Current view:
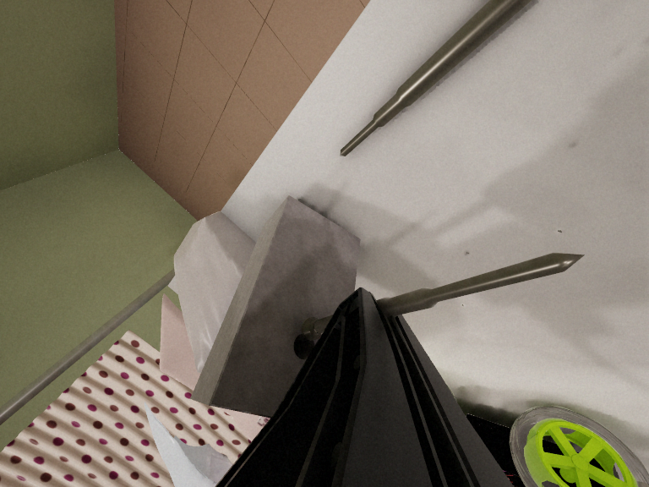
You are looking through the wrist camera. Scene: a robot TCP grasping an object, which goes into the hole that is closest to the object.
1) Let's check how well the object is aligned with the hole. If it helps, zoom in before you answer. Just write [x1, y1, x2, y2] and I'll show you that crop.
[270, 290, 370, 390]
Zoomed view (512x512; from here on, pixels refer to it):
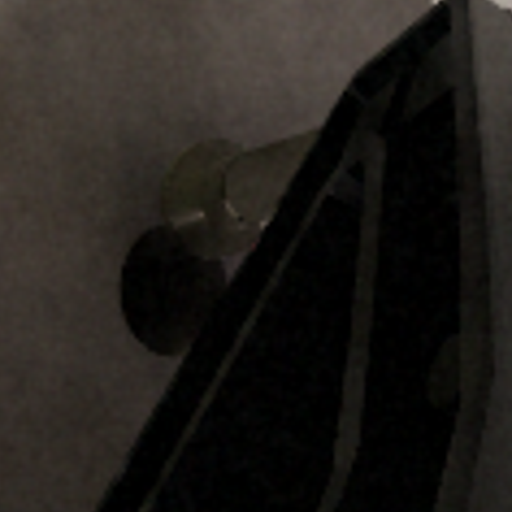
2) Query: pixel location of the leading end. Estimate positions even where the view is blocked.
x=209, y=199
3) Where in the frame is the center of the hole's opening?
x=175, y=288
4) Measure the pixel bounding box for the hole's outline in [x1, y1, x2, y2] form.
[119, 222, 228, 357]
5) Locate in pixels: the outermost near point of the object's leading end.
x=157, y=210
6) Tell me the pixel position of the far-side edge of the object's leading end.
x=258, y=188
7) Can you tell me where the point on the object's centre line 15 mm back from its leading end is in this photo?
x=277, y=181
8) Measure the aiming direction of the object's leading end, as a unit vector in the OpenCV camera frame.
[-0.42, 0.39, 0.82]
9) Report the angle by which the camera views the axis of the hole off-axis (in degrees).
31°
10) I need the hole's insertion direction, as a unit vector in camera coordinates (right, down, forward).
[-0.56, 0.40, 0.72]
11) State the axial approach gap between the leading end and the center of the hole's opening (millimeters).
5.5 mm
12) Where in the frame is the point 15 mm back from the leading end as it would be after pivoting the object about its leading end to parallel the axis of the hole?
x=303, y=172
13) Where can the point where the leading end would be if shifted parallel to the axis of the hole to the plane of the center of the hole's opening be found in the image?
x=179, y=208
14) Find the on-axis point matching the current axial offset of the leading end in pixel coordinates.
x=206, y=282
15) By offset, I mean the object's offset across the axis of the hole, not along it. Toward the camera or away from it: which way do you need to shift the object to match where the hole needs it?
Toward
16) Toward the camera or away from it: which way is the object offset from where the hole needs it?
Away
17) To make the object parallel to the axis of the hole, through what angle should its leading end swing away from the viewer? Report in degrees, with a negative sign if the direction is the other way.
-10
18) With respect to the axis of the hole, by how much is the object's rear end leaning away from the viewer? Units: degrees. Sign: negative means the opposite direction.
-10
